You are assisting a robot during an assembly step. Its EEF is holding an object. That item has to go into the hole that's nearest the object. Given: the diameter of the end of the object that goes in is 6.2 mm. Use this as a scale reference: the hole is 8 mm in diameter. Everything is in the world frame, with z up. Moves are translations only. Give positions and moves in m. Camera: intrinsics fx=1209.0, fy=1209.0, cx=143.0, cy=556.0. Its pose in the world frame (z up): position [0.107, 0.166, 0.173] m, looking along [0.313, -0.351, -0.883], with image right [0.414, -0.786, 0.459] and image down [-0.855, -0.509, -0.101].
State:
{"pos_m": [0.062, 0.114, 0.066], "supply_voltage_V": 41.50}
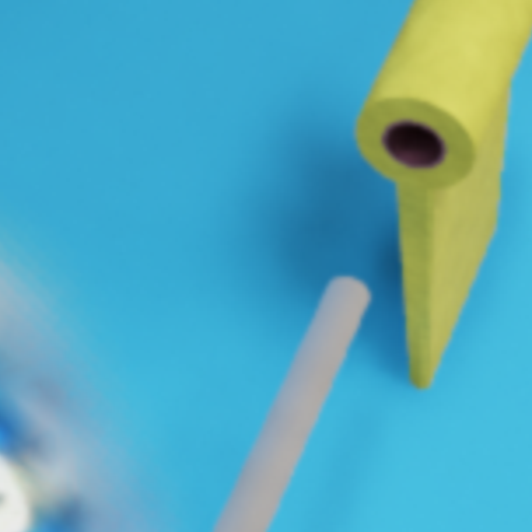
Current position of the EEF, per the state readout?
[0.062, 0.114, 0.066]
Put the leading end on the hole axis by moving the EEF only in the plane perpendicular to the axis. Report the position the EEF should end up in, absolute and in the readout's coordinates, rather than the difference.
[0.062, 0.117, 0.071]
